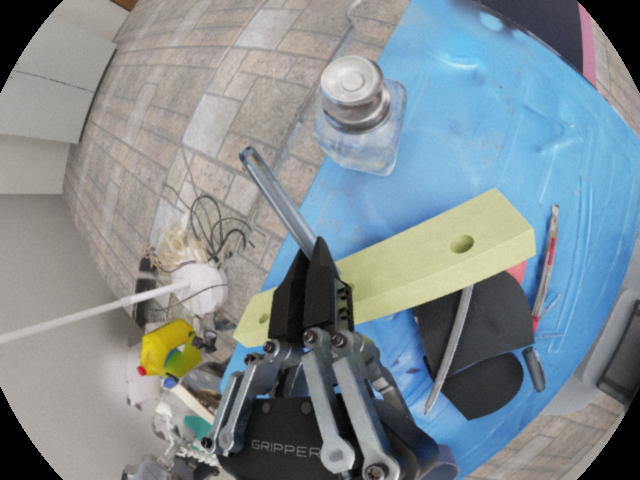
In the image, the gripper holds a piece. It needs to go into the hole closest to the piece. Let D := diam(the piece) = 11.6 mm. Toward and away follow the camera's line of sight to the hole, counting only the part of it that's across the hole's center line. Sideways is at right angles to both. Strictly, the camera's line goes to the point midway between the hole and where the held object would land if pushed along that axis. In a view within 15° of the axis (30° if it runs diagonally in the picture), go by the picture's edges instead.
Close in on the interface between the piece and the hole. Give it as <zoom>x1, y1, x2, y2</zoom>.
<zoom>270, 200, 390, 320</zoom>
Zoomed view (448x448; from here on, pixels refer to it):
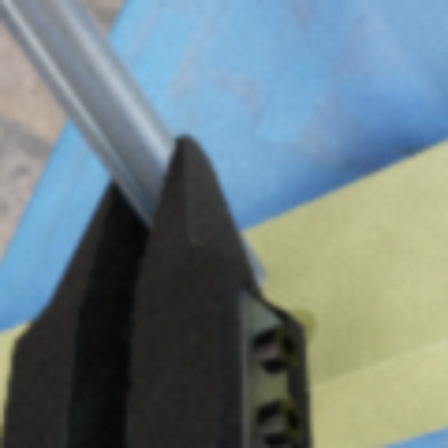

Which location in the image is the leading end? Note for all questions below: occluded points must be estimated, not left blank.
(236, 289)

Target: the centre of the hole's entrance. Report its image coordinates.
(279, 340)

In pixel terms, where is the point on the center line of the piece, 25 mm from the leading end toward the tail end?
(150, 168)

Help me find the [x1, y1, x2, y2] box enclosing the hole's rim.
[244, 308, 316, 373]

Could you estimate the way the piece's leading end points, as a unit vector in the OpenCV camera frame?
[0.54, 0.80, 0.26]

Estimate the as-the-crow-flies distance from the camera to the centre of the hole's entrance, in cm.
15.1 cm

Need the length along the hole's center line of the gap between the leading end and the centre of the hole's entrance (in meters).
0.0105

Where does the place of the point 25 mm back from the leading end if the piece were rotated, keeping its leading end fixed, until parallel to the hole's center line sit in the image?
(143, 182)

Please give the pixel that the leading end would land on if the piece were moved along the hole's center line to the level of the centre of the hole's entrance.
(270, 329)

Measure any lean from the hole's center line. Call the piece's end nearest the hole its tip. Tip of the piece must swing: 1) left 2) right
2

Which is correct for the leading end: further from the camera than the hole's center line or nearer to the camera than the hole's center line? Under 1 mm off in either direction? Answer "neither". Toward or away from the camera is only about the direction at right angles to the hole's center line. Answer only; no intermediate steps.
further

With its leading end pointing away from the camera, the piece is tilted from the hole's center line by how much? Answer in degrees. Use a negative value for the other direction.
-7

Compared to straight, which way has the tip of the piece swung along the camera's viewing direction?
Toward the camera
